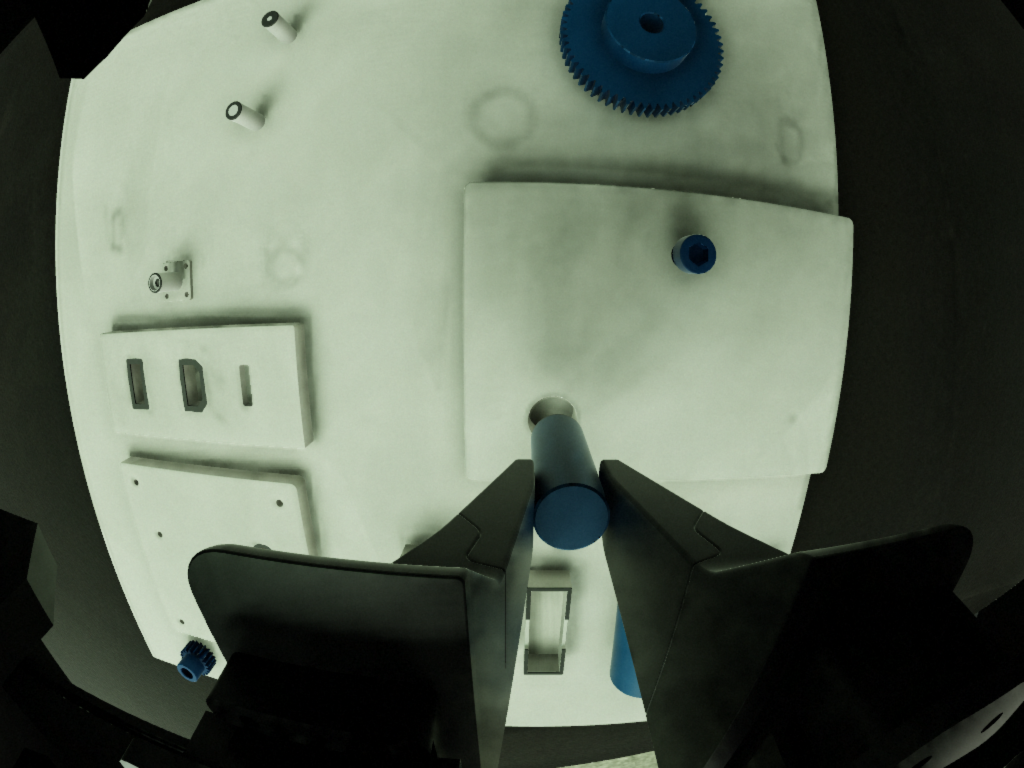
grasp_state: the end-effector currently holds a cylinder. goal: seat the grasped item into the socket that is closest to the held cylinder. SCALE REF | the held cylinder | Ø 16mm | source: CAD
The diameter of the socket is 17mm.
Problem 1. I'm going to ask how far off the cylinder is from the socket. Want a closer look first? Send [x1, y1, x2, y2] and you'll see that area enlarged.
[440, 340, 650, 550]
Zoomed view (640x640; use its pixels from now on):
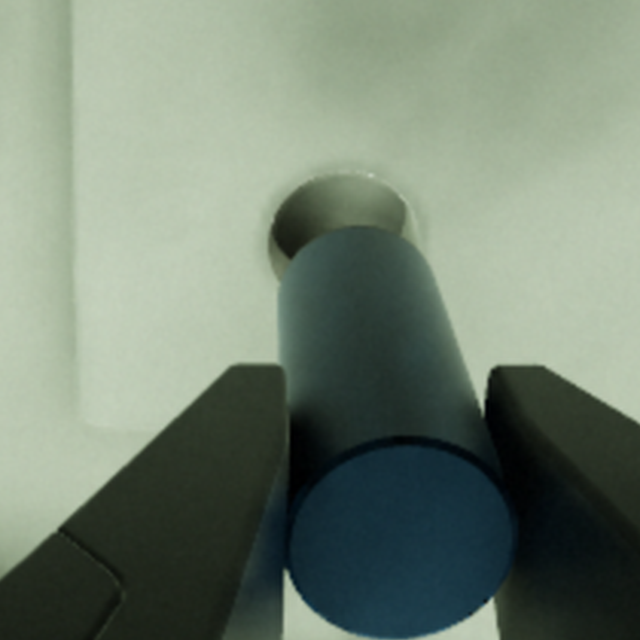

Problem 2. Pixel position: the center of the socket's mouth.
(343, 244)

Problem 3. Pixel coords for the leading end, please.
(357, 301)

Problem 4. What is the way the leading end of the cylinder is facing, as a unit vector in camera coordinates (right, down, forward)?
[0.03, -0.22, 0.97]

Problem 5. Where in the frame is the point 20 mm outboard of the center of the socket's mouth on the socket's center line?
(355, 302)

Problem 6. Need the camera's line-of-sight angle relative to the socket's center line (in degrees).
18°

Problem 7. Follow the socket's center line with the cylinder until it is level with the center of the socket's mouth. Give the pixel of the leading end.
(342, 228)

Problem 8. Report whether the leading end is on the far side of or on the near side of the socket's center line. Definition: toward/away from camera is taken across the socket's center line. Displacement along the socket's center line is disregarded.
Near side

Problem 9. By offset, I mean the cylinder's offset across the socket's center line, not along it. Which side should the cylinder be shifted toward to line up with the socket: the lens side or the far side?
the far side

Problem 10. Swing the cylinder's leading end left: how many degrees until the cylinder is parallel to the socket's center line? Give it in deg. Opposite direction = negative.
0

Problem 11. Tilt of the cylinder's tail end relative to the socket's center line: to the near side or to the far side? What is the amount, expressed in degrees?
0°
